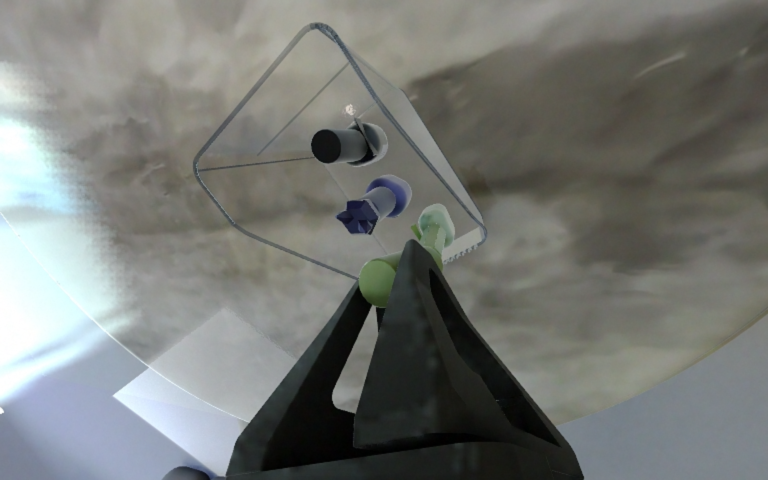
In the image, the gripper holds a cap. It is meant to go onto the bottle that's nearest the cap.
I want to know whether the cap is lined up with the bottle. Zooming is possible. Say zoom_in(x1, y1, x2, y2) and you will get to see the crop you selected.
zoom_in(290, 160, 470, 340)
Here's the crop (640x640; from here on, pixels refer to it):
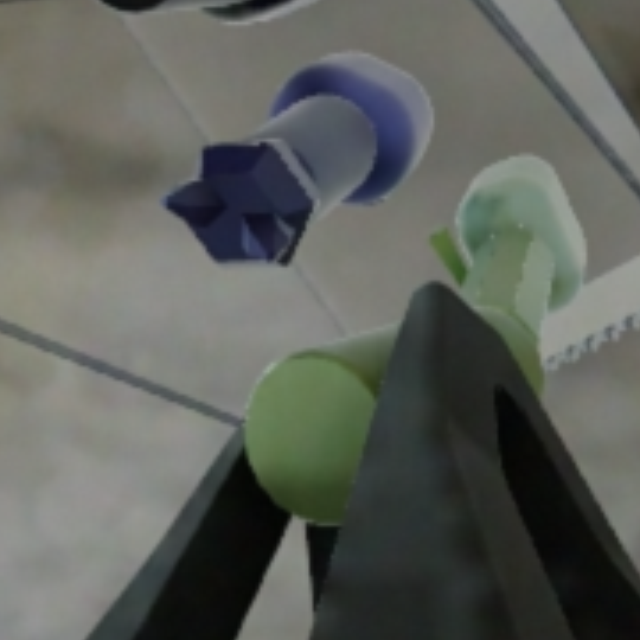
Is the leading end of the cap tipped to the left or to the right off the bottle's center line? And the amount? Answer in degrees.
right, 17°
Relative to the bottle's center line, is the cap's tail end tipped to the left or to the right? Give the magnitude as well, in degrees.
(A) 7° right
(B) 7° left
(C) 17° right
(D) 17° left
D
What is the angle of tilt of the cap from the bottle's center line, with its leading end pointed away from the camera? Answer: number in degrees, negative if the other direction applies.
11
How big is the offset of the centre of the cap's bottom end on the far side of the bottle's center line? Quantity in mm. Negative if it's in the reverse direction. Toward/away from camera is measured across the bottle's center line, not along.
-2
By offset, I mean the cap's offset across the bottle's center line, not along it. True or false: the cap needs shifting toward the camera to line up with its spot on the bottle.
False
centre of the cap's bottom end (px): (475, 374)
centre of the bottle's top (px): (489, 350)
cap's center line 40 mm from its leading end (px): (345, 427)
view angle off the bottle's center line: 24°
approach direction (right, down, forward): [0.26, -0.33, 0.91]
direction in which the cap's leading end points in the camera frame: [0.48, -0.06, 0.87]
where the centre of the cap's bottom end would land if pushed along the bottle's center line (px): (487, 336)
